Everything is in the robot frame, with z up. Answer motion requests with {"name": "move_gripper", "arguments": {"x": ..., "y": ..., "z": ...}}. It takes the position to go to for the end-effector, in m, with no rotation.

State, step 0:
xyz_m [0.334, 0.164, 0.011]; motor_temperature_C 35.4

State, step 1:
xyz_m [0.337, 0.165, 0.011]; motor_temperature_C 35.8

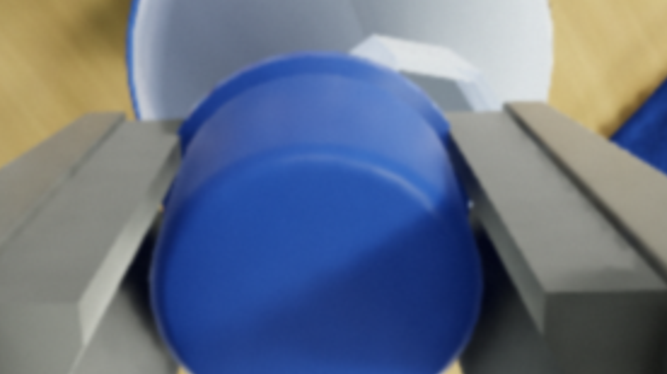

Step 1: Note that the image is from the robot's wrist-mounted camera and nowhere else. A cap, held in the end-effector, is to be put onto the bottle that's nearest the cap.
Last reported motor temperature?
35.8 C
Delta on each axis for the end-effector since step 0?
[0.003, 0.001, 0.000]
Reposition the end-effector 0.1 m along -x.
{"name": "move_gripper", "arguments": {"x": 0.237, "y": 0.165, "z": 0.011}}
